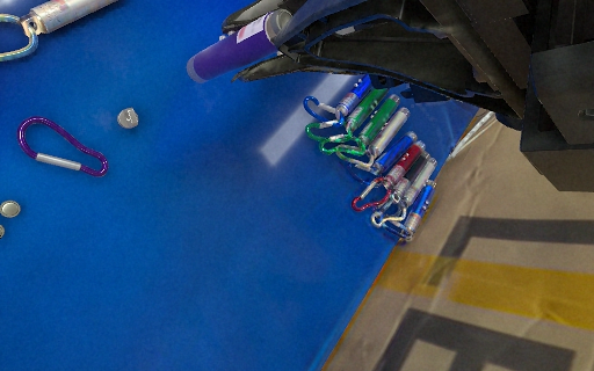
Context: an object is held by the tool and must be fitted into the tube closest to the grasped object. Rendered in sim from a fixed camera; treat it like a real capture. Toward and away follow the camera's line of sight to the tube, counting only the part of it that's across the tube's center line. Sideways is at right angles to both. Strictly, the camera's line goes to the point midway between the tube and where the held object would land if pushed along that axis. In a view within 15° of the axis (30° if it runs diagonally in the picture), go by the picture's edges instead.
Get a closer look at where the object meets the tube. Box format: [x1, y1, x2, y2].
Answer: [230, 0, 350, 120]
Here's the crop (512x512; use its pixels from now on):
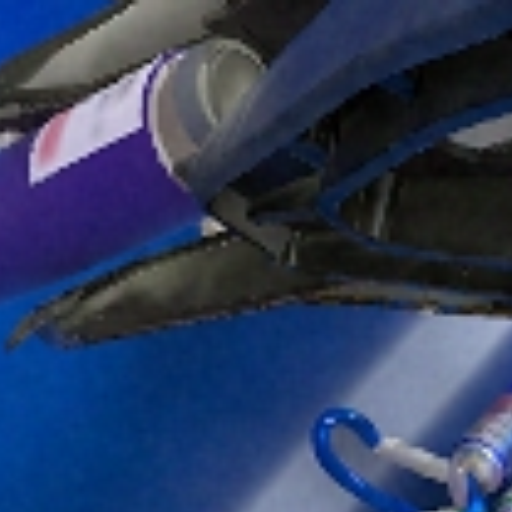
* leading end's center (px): [211, 103]
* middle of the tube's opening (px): [209, 128]
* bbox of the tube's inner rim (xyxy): [155, 60, 260, 195]
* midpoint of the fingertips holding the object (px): [262, 133]
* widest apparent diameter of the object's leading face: 117 px
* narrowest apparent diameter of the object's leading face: 76 px
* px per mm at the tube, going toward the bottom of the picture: 13.0
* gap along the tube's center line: 2.4 mm
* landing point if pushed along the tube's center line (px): [194, 113]
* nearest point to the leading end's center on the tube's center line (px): [226, 119]
